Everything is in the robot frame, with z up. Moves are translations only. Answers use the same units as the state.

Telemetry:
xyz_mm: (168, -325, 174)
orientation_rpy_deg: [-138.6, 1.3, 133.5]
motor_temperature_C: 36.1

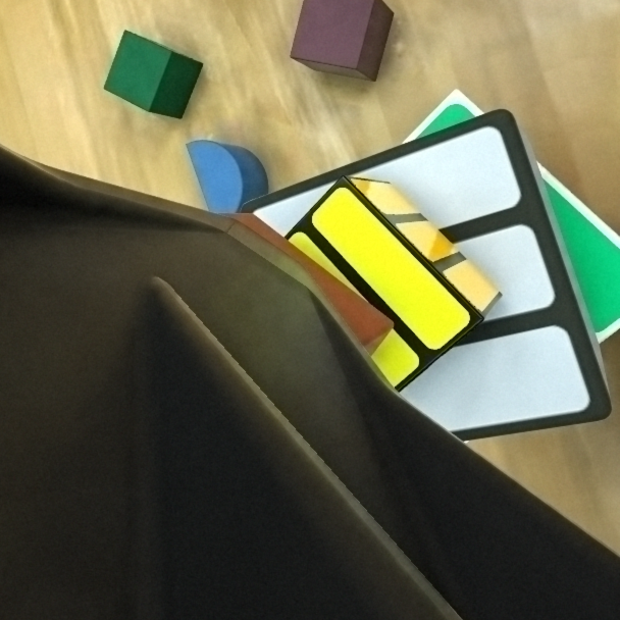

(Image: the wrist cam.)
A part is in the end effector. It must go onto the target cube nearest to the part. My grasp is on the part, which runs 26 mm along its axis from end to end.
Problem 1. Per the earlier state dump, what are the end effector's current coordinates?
(168, -325, 174)

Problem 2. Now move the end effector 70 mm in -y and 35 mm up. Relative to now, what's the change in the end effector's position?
(0, -70, 35)
